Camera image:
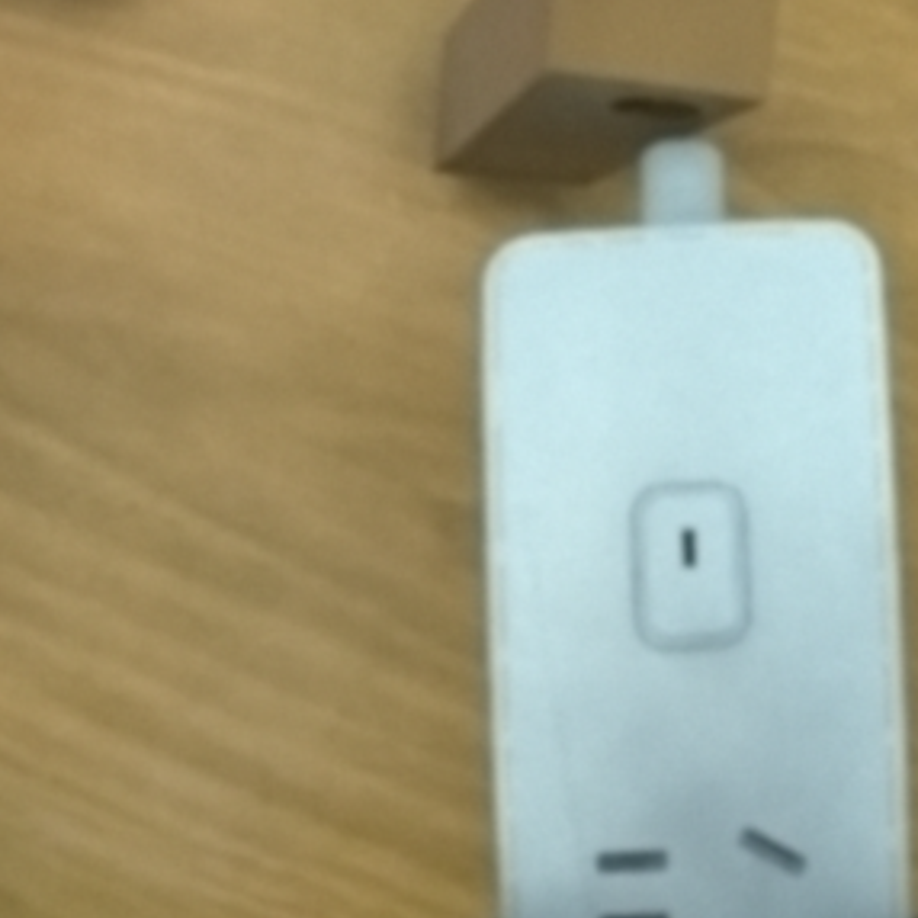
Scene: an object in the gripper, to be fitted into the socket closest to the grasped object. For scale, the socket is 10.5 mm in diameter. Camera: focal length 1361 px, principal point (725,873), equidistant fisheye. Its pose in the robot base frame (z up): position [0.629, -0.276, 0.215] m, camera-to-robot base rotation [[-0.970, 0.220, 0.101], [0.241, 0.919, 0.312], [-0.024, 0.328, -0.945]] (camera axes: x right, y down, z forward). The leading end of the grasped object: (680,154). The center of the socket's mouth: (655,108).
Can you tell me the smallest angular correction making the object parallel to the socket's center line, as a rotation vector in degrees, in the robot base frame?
[-13, 4, -7]

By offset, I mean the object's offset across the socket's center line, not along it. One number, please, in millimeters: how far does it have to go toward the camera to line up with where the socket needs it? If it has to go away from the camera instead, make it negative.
+8.8 mm

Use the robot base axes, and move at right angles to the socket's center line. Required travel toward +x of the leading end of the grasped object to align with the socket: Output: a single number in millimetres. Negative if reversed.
2.5

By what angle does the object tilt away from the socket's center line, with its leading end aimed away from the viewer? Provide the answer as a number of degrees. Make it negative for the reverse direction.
15

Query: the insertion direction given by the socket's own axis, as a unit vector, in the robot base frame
[-0.32, -0.95, 0.00]

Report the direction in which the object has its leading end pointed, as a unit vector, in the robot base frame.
[-0.19, -0.95, -0.24]

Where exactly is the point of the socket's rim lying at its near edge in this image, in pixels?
(655,97)

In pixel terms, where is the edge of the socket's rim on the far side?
(654,117)

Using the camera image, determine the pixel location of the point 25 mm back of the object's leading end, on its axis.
(687,349)

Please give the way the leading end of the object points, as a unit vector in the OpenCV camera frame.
[-0.04, -1.00, -0.09]

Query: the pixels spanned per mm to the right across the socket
9.0

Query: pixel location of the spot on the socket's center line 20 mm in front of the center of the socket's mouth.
(640,278)

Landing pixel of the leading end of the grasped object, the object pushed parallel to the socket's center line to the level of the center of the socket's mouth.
(683,125)
